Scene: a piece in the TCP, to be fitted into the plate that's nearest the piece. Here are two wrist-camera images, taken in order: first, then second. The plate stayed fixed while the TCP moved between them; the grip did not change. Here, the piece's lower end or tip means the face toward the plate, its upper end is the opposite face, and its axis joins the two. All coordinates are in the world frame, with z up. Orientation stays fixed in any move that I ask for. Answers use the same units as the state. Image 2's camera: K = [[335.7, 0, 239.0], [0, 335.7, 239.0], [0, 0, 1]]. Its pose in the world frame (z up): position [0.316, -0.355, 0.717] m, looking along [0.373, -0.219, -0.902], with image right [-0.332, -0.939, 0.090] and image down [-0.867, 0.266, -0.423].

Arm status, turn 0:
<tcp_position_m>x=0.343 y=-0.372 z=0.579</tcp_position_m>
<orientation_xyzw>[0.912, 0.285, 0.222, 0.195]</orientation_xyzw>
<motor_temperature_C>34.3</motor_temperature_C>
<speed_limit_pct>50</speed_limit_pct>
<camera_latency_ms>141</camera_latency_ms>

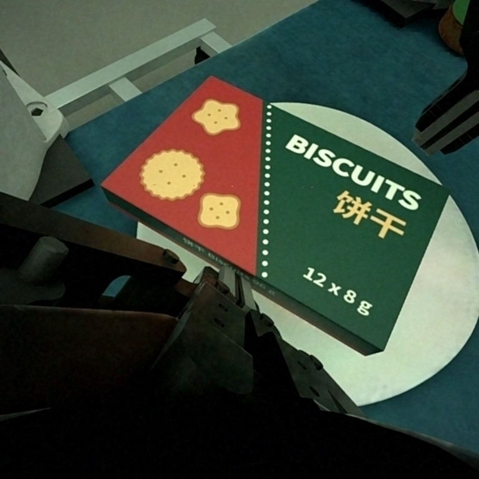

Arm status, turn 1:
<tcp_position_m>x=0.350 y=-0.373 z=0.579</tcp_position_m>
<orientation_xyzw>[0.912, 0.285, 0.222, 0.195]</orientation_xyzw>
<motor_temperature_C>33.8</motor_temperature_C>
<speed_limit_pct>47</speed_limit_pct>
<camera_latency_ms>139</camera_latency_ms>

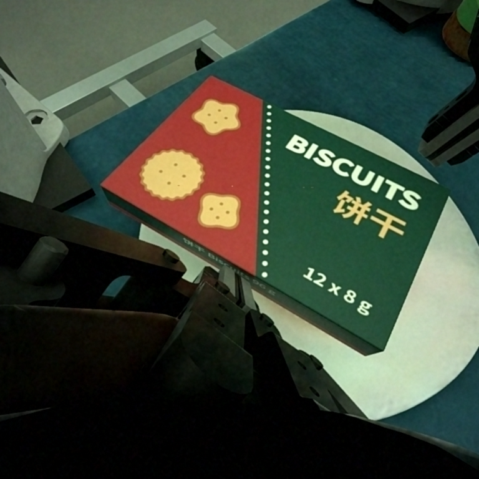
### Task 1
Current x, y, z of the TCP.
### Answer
x=0.350 y=-0.373 z=0.579

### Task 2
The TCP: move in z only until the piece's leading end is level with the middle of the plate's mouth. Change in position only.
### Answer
x=0.000 y=0.000 z=-0.035

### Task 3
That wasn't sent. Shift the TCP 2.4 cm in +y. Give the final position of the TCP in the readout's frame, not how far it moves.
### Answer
x=0.350 y=-0.349 z=0.579
